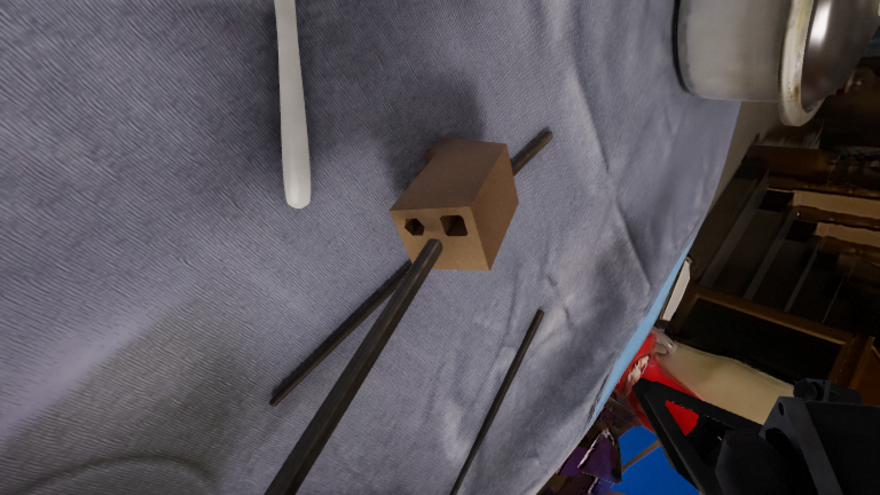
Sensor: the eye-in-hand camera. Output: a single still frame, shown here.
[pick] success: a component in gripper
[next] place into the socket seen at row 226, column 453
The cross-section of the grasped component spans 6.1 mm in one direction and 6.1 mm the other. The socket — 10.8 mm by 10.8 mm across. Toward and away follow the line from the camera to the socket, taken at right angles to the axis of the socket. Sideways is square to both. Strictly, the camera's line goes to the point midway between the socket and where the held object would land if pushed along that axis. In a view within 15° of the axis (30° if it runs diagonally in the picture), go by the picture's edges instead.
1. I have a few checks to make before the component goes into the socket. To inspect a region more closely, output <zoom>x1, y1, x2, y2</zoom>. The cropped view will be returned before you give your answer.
<zoom>390, 190, 510, 310</zoom>
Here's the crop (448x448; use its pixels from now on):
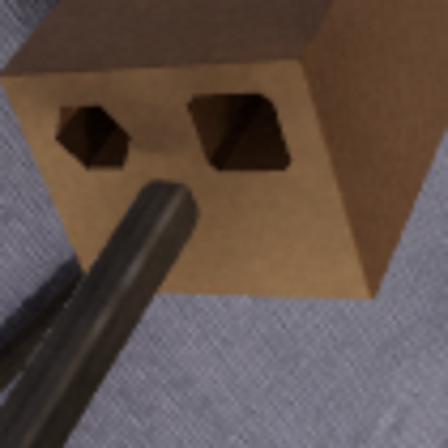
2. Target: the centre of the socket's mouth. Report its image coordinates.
[239, 133]
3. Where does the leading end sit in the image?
[177, 193]
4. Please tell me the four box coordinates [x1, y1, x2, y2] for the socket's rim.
[183, 91, 294, 172]
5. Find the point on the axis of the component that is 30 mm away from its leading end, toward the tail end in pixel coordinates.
[51, 394]
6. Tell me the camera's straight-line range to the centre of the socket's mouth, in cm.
15.9 cm
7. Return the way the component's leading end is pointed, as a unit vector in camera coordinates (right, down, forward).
[0.42, -0.69, 0.59]
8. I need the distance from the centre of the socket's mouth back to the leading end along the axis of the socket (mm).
6.4 mm
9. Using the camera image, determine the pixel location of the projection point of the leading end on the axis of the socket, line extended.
[219, 167]
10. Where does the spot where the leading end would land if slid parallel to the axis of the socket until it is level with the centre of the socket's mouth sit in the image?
[198, 160]
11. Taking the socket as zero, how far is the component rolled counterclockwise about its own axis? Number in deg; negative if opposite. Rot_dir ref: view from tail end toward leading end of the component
-2
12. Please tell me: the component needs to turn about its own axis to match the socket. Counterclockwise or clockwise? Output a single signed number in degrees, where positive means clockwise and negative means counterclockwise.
-2
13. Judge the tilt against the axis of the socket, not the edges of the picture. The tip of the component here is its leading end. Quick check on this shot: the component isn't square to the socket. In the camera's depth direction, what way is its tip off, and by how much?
Toward the camera, 8°
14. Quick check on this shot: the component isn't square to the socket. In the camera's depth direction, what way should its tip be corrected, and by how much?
Away from the camera, 8°
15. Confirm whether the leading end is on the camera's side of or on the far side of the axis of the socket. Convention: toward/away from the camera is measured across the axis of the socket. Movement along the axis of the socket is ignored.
Far side
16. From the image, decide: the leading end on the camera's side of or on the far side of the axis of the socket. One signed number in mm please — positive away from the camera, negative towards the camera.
7.0
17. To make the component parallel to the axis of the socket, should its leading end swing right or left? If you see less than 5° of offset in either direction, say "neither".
neither
